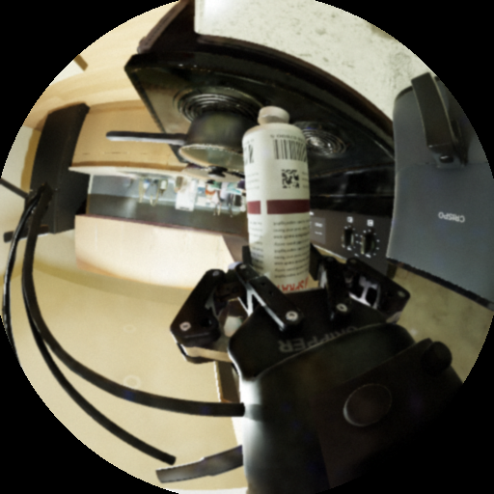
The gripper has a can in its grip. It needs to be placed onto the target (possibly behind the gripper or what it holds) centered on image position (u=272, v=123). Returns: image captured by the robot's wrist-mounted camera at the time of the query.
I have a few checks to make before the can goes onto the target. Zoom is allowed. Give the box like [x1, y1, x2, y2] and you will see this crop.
[160, 80, 330, 250]
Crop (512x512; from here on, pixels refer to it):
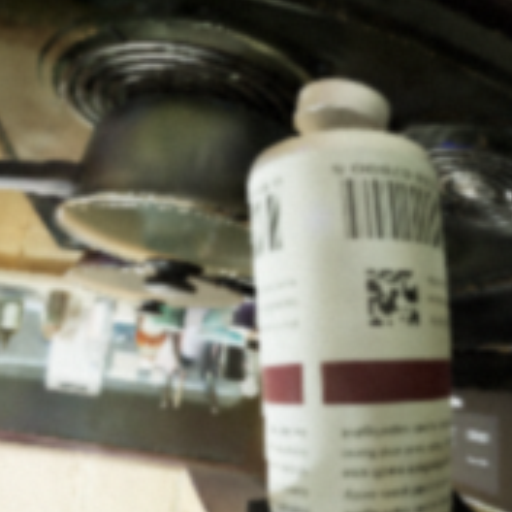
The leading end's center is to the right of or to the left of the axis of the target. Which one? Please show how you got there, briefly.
Leading end at (340, 163), target at (339, 130)
Gap along the axis ≈ 8.5 mm
Pushed straight on, it lands at (345, 139)
Its miss has a component of 7.3 px right
Scale that way ≈ 3.53 px/mm
Offset = 7.3 / 3.53 = 2.1 mm
Answer: right
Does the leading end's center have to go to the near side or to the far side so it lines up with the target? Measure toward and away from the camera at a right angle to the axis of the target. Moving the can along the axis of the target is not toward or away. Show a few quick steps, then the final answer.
Leading end at (340, 163), target at (339, 130)
Gap along the axis ≈ 8.5 mm
Pushed straight on, it lands at (345, 139)
Its miss has a component of 7.3 px to the far side
Scale that way ≈ 1.6 px/mm
Offset = 7.3 / 1.6 = 4.6 mm
Answer: near side
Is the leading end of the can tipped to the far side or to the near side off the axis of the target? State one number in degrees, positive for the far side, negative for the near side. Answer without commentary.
-4
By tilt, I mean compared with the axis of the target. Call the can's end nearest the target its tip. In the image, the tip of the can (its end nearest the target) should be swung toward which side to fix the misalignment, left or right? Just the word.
right
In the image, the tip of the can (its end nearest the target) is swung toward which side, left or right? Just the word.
left
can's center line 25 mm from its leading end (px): (348, 243)
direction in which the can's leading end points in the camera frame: [-0.07, -0.97, -0.25]
